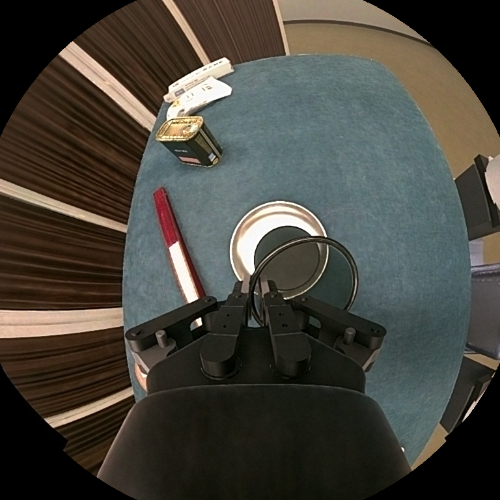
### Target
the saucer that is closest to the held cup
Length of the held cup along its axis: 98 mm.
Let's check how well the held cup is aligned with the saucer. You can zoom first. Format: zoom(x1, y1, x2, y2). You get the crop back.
zoom(160, 170, 350, 360)
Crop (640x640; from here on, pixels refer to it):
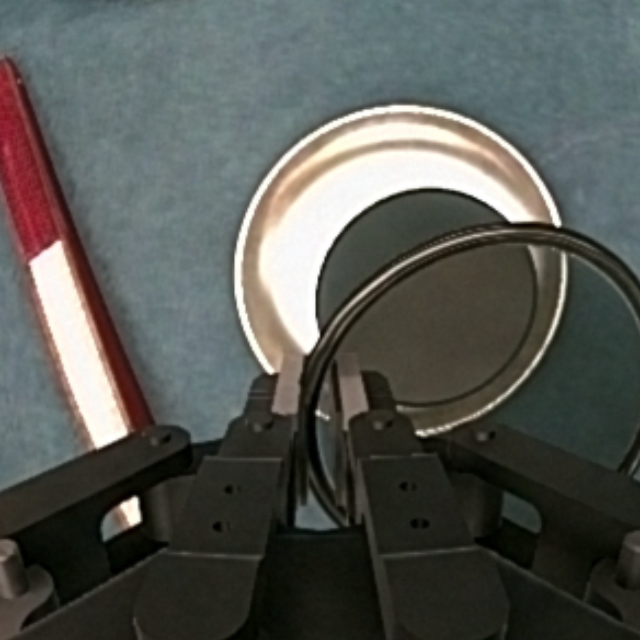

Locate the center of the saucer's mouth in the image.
(397, 264)

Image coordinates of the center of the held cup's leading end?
(427, 300)

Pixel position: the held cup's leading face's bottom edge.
(420, 403)

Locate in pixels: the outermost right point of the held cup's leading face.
(535, 287)

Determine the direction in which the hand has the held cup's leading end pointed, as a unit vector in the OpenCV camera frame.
[0.00, -0.25, 0.97]

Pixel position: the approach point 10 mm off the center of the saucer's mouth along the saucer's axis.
(394, 260)

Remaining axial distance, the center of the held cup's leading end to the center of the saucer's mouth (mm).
Can't tell exactly when looking along the axis: roughly 16 to 43 mm. A side view would help.

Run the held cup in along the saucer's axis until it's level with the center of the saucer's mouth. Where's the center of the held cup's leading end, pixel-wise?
(431, 305)

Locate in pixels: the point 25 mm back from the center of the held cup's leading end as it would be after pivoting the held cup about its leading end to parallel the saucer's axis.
(421, 292)

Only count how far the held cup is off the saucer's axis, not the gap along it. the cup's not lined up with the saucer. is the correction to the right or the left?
to the left

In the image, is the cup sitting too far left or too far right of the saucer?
Right

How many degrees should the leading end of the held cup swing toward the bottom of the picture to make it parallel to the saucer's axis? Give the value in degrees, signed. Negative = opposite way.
+23

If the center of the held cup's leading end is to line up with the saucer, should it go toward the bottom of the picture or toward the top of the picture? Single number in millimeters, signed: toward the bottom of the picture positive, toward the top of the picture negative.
-17
